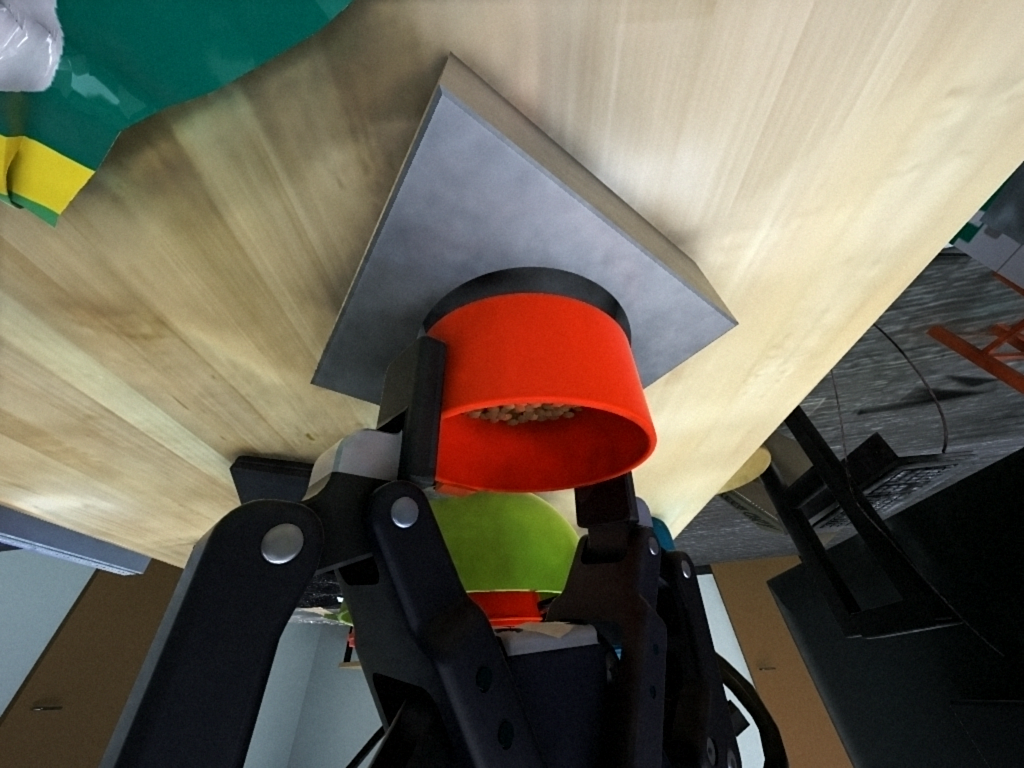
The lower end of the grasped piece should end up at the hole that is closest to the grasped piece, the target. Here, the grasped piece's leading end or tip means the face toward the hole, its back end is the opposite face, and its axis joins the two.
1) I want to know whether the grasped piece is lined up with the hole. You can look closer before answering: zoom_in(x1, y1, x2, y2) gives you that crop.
zoom_in(300, 120, 710, 530)
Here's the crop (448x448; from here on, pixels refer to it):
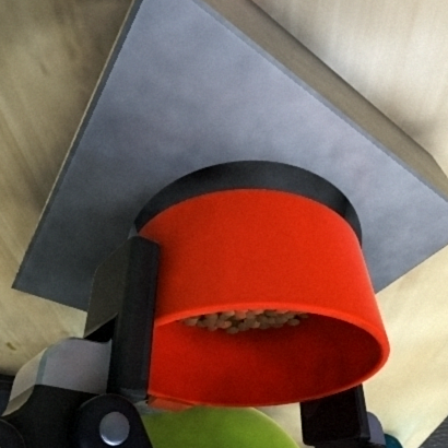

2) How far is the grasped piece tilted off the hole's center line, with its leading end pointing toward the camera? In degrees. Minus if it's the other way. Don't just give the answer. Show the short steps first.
If it were straight, the grasped piece would be seen about 47° from end-on
It's seen about 56° from end-on
Its back end leans 56 - 47 = 9° away from the camera, so its leading end points toward the camera
Final answer: +9

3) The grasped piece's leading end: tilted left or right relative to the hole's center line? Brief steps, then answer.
Leading end at [244, 270]
30 mm back along its center line: [248, 359]
If it were straight, that would be at [252, 351]
The difference has a component of 5.2 px left
At about 3.63 px/mm, that's 5.2 / 3.63 = 1.4 mm
Its back end leans asin(1.4 / 30) = 3° that way, so its leading end points right
Final answer: Right

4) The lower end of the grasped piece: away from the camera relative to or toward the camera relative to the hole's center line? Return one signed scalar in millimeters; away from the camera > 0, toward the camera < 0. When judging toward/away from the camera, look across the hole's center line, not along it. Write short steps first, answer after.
Leading end at [244, 270], hole at [245, 263]
Gap along the axis ≈ 7.6 mm
Pushed straight in, it lands at [242, 254]
Its miss has a component of 9.7 px toward the camera
Scale that way ≈ 2.09 px/mm
Offset = 9.7 / 2.09 = 4.6 mm
Final answer: -4.6
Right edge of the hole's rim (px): [360, 250]
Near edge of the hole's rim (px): [234, 161]
